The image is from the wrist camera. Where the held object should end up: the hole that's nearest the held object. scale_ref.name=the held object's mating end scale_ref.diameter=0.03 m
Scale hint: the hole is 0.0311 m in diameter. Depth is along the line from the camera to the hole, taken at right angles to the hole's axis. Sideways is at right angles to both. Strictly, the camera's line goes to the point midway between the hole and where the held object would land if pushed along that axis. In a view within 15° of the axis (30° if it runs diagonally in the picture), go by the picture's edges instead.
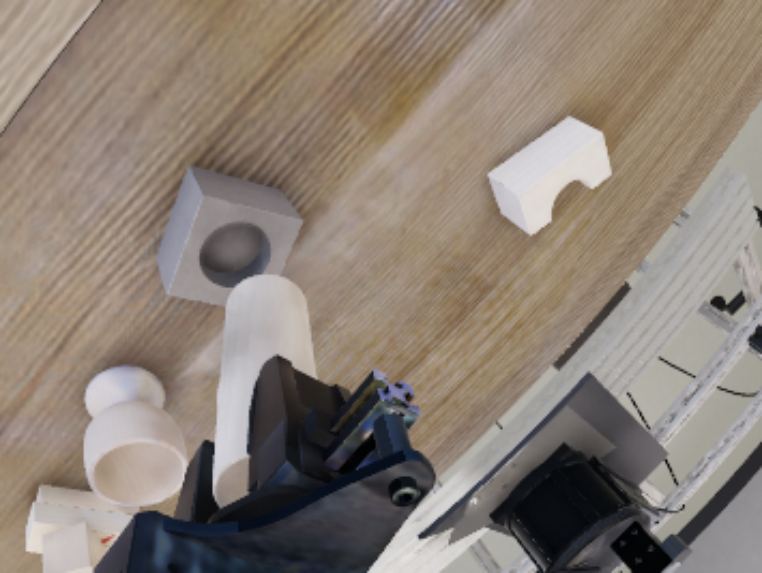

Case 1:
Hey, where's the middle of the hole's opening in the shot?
(235, 255)

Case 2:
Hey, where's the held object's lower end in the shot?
(266, 309)

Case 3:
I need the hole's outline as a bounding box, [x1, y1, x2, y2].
[199, 221, 271, 287]

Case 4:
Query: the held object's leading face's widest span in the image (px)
81 px

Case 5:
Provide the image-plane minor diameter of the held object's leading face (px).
69 px

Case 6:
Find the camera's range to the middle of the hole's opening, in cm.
26.9 cm

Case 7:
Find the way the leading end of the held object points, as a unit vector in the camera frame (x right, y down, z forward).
[-0.07, -0.33, 0.94]

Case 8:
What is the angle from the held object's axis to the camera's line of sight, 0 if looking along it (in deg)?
31°

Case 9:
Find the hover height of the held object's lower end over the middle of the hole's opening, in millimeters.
38.3 mm

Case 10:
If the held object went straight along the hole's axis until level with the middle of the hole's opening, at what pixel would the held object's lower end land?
(241, 261)

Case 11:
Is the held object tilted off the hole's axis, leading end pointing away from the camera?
yes

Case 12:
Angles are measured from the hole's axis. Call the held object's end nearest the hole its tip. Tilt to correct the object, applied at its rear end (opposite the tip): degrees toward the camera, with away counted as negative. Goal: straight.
-9°

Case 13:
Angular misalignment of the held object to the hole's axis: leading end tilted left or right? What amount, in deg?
right, 13°

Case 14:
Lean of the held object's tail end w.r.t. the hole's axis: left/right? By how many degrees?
left, 13°

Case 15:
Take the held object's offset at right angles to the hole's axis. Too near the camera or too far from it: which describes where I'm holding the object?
Too far from it.

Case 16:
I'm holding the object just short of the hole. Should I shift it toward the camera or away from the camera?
I should shift it toward the camera.

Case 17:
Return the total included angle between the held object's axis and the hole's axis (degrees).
16°
